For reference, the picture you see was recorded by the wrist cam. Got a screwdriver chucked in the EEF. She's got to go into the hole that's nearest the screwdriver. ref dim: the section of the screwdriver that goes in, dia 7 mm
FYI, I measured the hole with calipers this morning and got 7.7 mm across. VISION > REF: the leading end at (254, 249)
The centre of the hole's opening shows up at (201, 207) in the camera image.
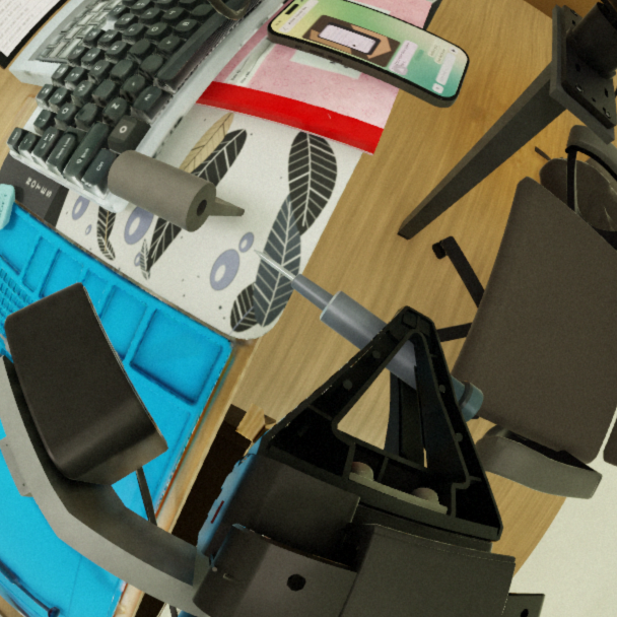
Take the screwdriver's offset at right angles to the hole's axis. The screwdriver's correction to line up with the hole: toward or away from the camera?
Away
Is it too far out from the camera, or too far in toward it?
Too far in toward the camera, 4.2 mm.
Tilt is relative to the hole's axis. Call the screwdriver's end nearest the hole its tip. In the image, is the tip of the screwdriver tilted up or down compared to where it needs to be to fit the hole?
up
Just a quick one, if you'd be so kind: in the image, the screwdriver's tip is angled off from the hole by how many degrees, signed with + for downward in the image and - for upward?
-9°
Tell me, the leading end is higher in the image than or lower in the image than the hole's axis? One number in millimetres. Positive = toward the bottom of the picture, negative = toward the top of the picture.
6.2
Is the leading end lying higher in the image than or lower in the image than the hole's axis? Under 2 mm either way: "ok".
lower
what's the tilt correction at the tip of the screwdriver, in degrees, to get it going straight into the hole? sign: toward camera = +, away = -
+7°
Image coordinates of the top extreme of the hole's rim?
(205, 199)
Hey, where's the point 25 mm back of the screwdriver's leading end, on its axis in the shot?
(305, 286)
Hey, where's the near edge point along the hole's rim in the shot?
(198, 206)
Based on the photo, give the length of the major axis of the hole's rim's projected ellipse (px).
18
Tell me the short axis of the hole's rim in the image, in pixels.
7
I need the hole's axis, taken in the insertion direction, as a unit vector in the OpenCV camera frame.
[-0.89, -0.45, 0.03]
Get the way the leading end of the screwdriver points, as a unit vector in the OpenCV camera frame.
[-0.80, -0.58, 0.13]
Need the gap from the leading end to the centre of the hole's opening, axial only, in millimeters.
30.2
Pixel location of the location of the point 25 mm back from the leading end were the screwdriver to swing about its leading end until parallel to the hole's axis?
(311, 278)
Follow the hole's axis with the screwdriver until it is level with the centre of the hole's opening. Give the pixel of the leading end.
(191, 219)
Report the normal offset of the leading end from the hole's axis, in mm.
7.4
